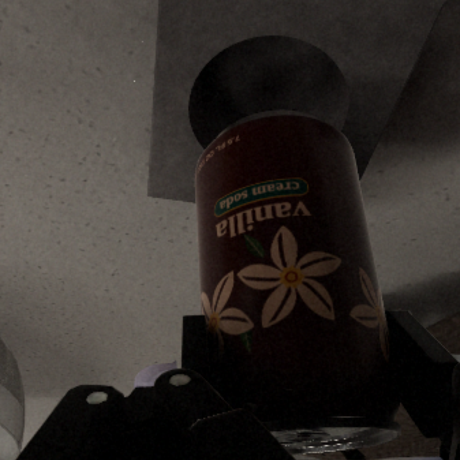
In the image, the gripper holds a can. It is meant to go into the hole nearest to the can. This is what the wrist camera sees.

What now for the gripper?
Swing the can's tail end 4 degrees left and 13 degrees to the near side, pivoting on its leading end. Move the can 1.1 mm left and 9.5 mm to the near side. Then push it straight in.
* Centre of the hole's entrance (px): (267,113)
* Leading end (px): (271,153)
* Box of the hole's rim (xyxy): [189, 35, 348, 174]
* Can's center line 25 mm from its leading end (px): (277,211)
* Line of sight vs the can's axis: 52 degrees
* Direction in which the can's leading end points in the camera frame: [-0.04, -0.91, 0.40]
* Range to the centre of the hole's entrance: 21.0 cm
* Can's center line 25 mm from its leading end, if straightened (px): (272,200)
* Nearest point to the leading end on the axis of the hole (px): (267,132)
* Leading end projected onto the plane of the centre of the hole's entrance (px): (270,134)
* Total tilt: 14 degrees
